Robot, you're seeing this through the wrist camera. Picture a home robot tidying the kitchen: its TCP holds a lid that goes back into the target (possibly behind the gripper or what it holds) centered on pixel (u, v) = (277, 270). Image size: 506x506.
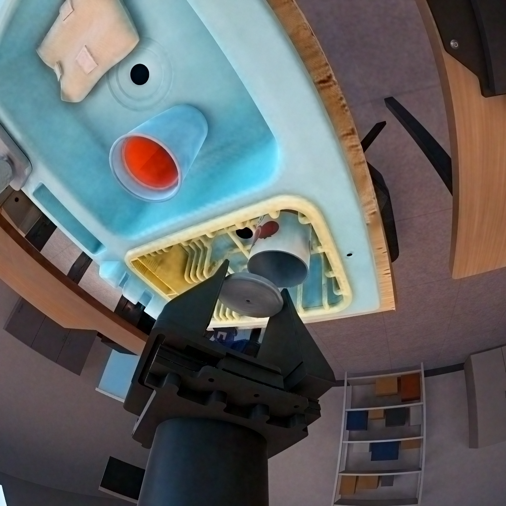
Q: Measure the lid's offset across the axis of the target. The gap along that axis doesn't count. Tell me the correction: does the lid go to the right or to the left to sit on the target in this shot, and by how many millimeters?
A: To the right, 16 millimeters
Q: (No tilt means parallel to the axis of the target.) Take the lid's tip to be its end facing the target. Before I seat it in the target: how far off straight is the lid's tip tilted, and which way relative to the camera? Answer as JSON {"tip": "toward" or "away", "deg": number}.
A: {"tip": "away", "deg": 2}
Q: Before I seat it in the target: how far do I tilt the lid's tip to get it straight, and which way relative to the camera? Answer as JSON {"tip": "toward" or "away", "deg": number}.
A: {"tip": "toward", "deg": 2}
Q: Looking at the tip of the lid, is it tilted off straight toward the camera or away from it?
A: Away
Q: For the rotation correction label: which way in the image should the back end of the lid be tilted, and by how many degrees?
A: Right, 3°
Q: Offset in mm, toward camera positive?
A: -3 mm
